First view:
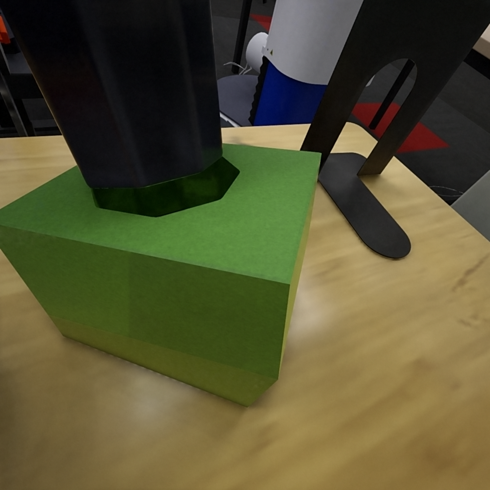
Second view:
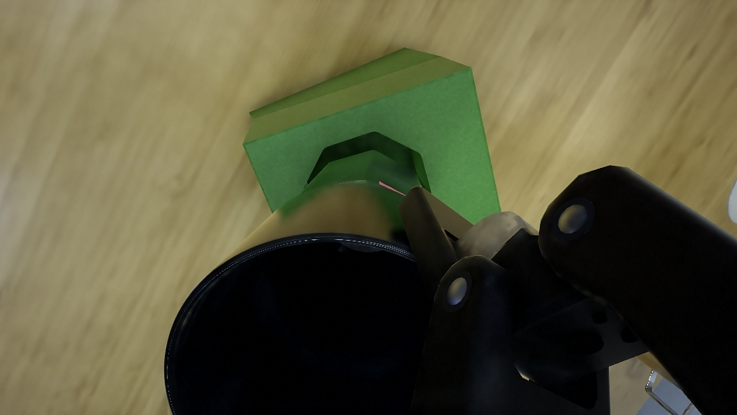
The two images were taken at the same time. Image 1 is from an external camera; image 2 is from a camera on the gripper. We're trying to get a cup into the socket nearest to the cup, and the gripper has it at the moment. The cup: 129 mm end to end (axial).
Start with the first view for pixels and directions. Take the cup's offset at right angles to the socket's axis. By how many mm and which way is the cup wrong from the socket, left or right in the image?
3.2 mm left
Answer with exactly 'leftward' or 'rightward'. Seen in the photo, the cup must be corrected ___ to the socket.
rightward
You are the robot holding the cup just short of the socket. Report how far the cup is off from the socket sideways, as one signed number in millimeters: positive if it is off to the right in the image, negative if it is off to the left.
-3.2 mm
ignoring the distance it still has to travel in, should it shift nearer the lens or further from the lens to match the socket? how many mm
further from the lens, 1.5 mm
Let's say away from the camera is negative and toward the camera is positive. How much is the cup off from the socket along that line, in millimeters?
+1.5 mm
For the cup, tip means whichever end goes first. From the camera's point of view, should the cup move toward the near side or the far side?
Toward the far side.
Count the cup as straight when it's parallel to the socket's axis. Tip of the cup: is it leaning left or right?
Right.
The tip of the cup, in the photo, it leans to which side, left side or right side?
right
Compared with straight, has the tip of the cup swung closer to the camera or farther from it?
closer
